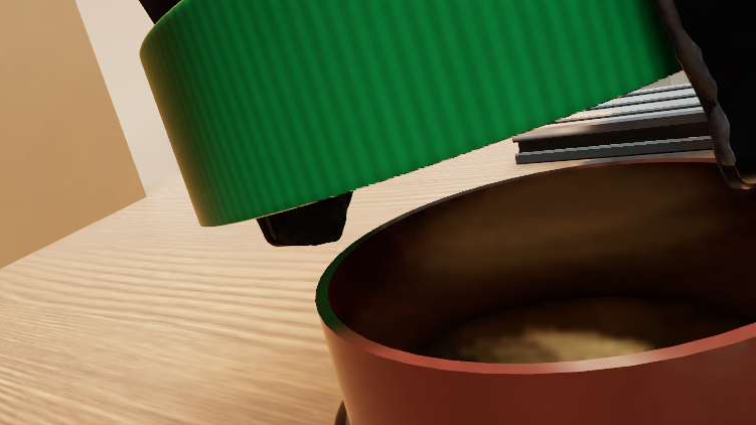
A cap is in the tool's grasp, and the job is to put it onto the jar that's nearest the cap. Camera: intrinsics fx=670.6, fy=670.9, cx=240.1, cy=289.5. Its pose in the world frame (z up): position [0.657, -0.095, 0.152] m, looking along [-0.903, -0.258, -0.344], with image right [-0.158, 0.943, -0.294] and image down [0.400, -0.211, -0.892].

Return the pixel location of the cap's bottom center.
(438, 135)
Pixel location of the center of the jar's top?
(552, 241)
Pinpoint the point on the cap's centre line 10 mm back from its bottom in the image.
(415, 61)
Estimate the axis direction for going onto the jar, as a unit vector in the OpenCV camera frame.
[0.29, 0.89, 0.34]
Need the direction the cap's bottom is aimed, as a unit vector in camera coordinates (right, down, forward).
[0.35, 0.92, 0.18]
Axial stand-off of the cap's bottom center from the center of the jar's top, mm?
13.6 mm
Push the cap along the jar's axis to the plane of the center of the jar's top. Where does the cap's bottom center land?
(457, 229)
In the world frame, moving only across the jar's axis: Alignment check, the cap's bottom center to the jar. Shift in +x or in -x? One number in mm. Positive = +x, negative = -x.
11.4
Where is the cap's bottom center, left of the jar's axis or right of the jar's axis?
left
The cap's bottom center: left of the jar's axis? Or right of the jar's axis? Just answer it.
left
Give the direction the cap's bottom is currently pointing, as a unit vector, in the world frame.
[0.15, 0.09, -0.98]
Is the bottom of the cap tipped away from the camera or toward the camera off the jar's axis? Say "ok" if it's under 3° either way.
toward
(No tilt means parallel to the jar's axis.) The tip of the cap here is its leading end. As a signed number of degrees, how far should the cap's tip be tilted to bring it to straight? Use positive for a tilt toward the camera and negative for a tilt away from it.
-8°
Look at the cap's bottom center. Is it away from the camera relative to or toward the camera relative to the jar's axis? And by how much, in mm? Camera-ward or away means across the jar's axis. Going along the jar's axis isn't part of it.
away, 10.1 mm
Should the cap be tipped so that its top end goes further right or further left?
right
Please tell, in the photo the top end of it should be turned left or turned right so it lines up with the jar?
right
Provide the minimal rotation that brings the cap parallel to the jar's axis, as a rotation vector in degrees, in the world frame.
[-5, 9, 0]
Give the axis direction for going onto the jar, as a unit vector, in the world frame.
[0.00, 0.00, -1.00]
